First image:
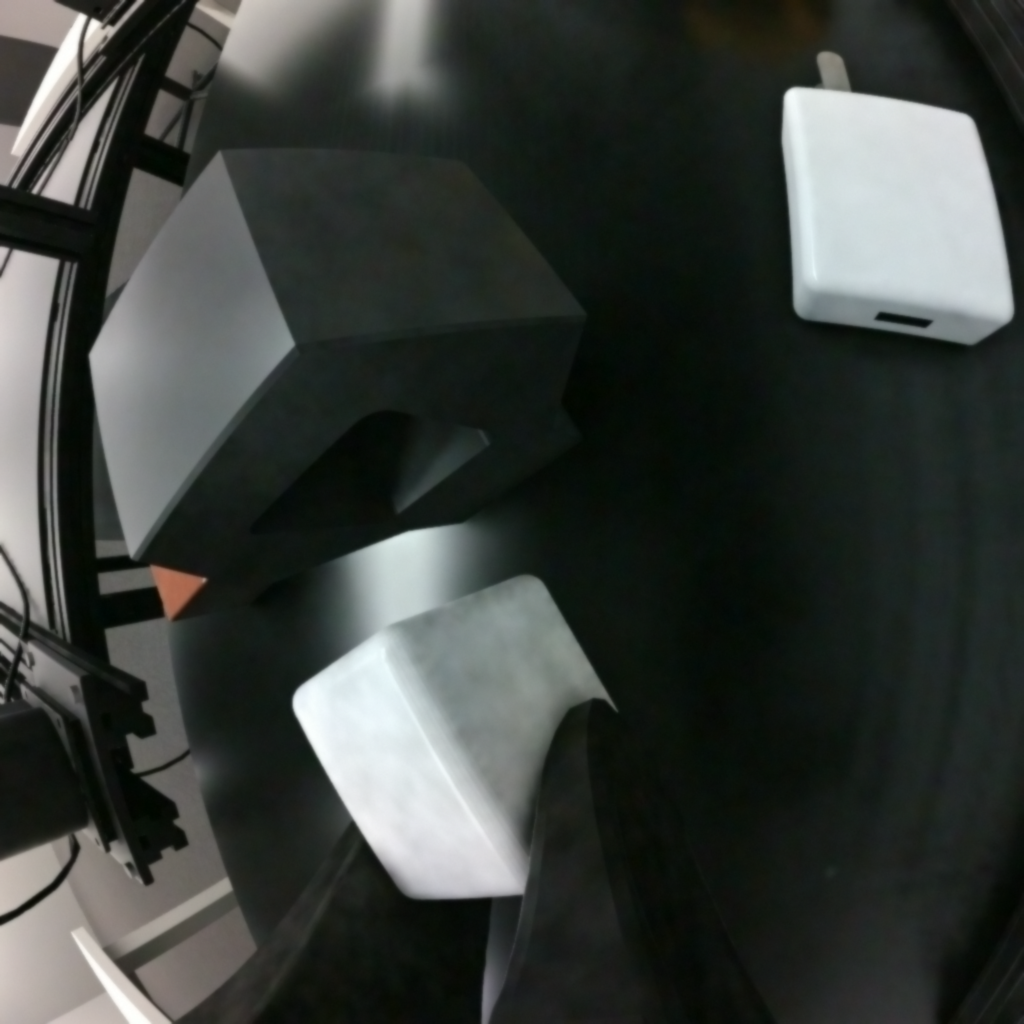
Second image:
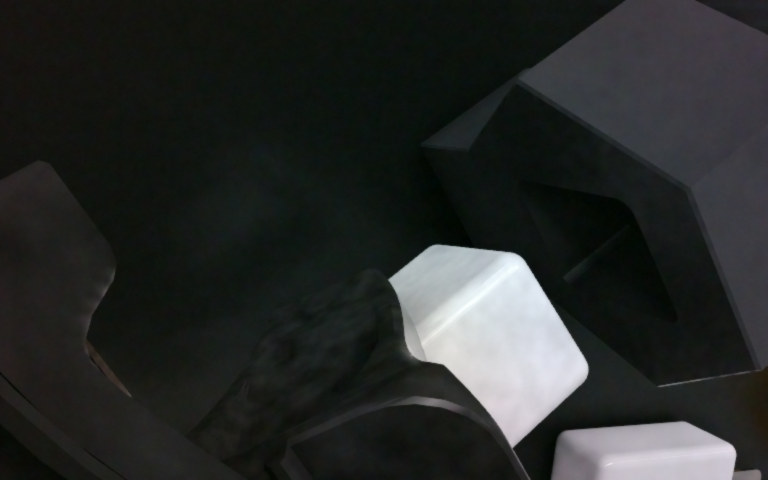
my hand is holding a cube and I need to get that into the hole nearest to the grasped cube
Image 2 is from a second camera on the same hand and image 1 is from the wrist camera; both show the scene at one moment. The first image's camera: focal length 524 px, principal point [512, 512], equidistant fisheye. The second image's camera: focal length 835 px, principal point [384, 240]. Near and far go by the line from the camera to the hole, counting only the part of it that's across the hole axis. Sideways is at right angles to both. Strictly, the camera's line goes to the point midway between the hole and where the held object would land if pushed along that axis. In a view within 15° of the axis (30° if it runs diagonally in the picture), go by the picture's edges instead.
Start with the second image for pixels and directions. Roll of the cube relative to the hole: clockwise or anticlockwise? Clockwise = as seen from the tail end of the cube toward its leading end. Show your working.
Across its leading end, its midline runs from [475, 243] to [546, 355]
Matched to the hole, that would run from [481, 244] to [540, 353]
So it's rolled about 9° anticlockwise
Answer: anticlockwise

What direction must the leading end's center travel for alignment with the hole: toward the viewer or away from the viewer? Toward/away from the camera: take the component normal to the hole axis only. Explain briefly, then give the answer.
The second image: leading end at [511, 300], hole at [593, 248]
The first image: leading end at [413, 629], hole at [381, 479]
Let g be the gap along the axis, d the offset away from the second image's camera, and s the offset downward in the second image
s ≈ -2.0 mm
In the second image it looks 17.5 mm out along the axis: 0.9 g + 0.44 d = 17.5
In the first image it looks -6.0 mm across the axis (right is positive): 0.91 d + 0.41 s = -6.0
Solving: g = 22.2 mm, d = -5.7 mm
Answer: away

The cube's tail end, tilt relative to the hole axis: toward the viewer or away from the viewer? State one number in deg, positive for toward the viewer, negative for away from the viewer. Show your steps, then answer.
If it were straight, the cube would be seen about 71° from end-on
It's seen about 70° from end-on
Its tail end leans 71 - 70 = 1° toward the viewer, so its leading end points away from the viewer
Answer: +1

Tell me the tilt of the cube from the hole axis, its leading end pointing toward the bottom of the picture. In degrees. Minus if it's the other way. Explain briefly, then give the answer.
Leading end at [511, 300]
10 mm back along its center line: [472, 334]
If it were straight, that would be at [471, 333]
The difference has a component of 1.3 px toward the bottom of the picture
At about 5.53 px/mm, that's 1.3 / 5.53 = 0.2 mm
Its tail end leans asin(0.2 / 10) = 1° that way, so its leading end points toward the top of the picture
Answer: -1

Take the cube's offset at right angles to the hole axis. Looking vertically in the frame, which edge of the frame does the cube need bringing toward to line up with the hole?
The bottom edge

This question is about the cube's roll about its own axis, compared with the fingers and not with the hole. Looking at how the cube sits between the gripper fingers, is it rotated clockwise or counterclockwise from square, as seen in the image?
Counterclockwise

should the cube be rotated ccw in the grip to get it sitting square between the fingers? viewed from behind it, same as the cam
no
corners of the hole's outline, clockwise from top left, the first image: [240, 536], [373, 406], [502, 435], [386, 522]
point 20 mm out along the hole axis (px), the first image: [442, 597]
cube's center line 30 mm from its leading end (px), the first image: [517, 809]
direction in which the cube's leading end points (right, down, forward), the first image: [-0.49, -0.85, 0.20]
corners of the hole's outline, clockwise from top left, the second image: [513, 178], [628, 201], [682, 327], [565, 284]
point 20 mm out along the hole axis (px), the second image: [519, 308]
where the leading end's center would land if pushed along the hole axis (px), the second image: [596, 232]
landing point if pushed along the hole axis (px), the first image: [346, 497]
